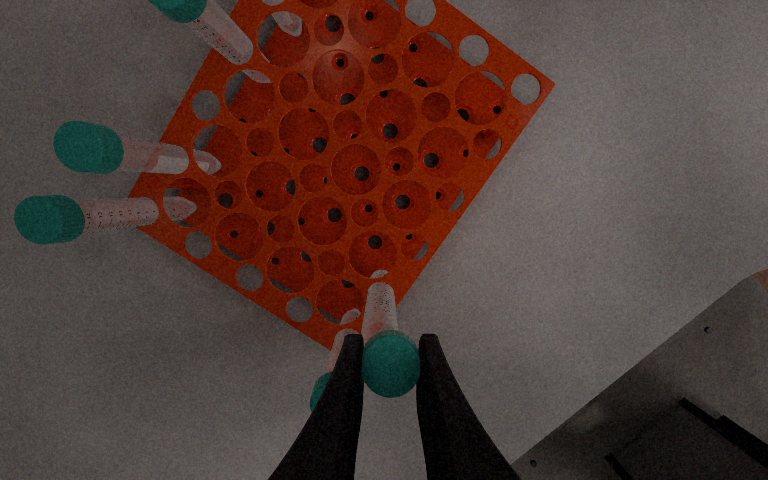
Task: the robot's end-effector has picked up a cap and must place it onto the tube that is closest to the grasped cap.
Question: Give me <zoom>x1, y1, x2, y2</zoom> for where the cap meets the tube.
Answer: <zoom>320, 270, 470, 420</zoom>
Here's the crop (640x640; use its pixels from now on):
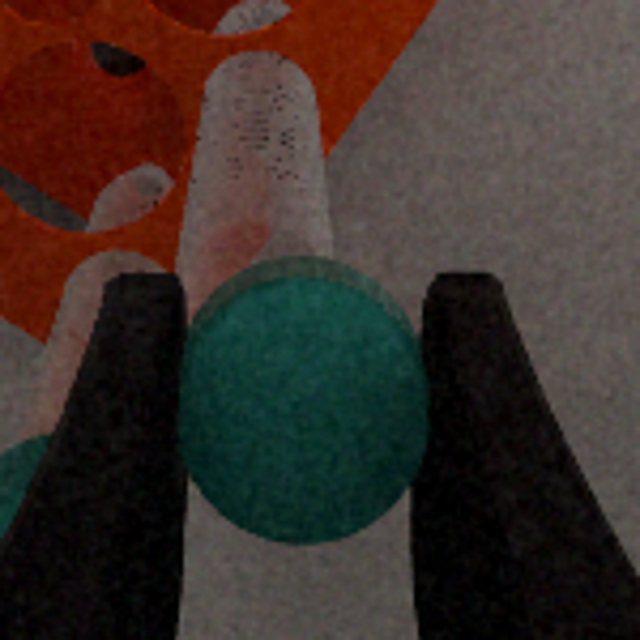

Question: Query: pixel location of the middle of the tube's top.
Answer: (254, 293)

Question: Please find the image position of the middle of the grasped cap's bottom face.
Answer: (300, 382)

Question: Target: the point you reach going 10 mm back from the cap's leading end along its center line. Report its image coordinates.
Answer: (302, 410)

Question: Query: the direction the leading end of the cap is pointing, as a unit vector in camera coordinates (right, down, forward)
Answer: [0.01, 0.14, 0.99]

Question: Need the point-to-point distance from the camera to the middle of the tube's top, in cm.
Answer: 15.3 cm

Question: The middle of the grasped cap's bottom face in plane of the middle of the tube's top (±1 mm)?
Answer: no

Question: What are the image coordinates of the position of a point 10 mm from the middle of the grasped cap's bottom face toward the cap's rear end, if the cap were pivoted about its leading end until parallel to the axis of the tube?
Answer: (302, 447)

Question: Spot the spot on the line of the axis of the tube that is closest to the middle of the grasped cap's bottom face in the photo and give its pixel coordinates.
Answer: (249, 420)

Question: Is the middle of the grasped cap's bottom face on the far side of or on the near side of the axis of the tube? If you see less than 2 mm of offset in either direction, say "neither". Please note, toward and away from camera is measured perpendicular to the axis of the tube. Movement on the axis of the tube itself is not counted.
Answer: near side

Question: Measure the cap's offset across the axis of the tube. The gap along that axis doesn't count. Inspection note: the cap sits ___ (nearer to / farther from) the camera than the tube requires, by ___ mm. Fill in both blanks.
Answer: Nearer to, 4 mm

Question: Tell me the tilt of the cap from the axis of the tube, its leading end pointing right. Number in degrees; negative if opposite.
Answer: 0

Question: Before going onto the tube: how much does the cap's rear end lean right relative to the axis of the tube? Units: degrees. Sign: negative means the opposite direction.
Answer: 0

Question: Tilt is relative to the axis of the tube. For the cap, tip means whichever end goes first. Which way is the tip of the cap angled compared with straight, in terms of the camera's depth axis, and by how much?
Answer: Away from the camera, 17°

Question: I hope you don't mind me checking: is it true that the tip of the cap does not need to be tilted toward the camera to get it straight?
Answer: No

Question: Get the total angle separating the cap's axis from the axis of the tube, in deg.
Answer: 17°
